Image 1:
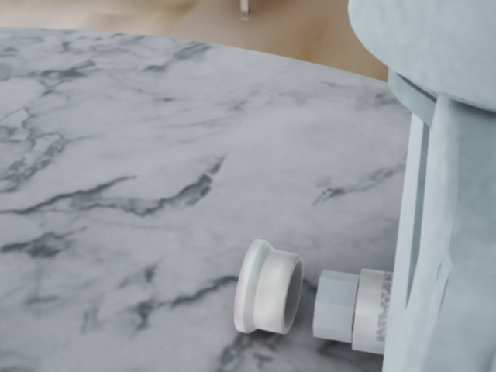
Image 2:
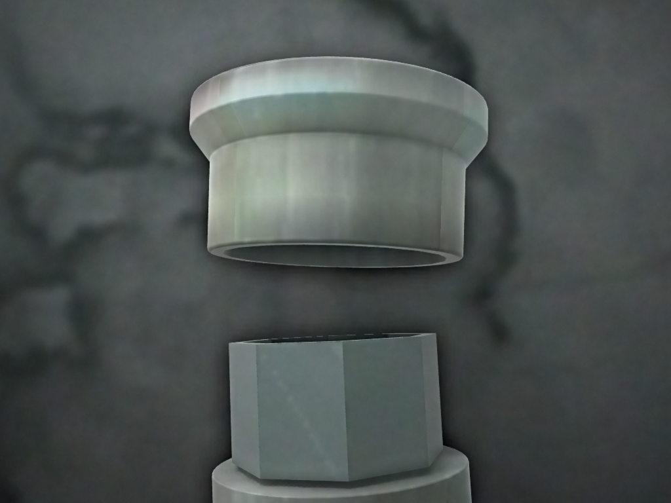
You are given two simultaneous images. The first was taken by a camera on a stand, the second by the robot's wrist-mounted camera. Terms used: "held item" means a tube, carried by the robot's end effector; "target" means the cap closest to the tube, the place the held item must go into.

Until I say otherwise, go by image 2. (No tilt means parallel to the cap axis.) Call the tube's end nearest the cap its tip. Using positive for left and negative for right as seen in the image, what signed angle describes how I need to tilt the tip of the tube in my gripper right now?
-5°
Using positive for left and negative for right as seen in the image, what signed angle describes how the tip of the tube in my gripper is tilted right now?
5°
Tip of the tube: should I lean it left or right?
Right.
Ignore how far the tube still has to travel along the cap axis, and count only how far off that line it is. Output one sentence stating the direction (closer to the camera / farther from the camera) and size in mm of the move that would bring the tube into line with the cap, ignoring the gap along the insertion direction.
Move it 1.6 mm closer to the camera.
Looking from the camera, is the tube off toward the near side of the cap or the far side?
Far side
